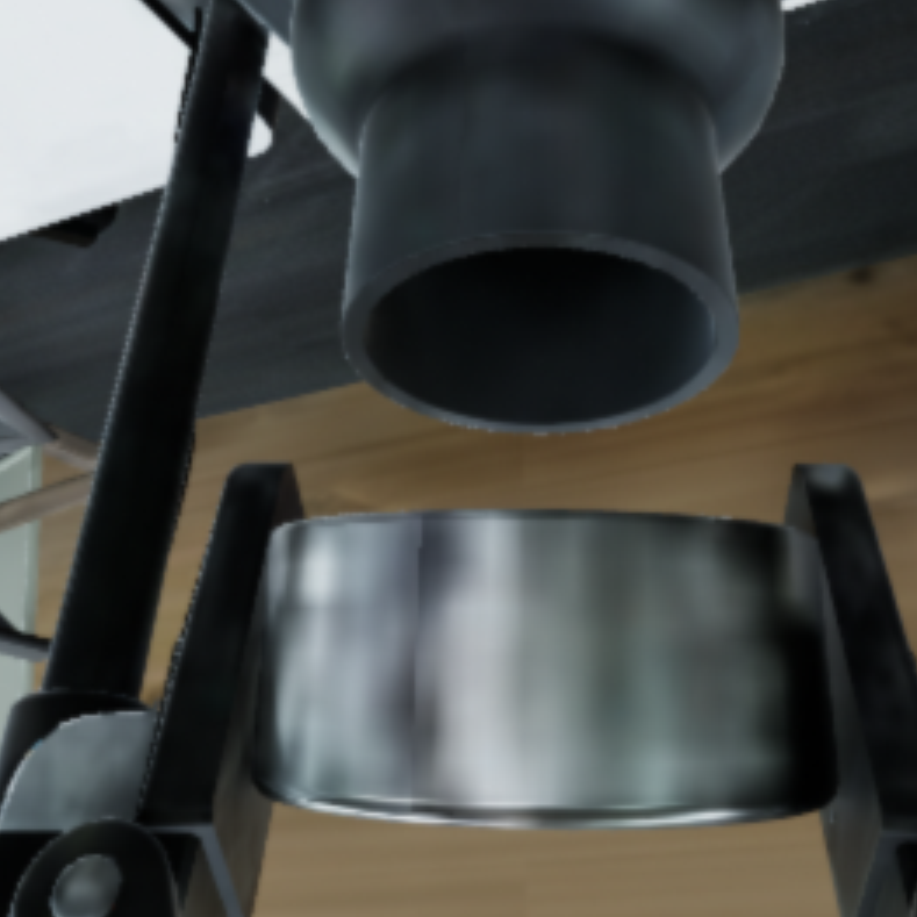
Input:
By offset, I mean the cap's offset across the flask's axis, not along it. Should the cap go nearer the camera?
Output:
No

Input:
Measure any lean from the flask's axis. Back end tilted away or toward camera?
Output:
away
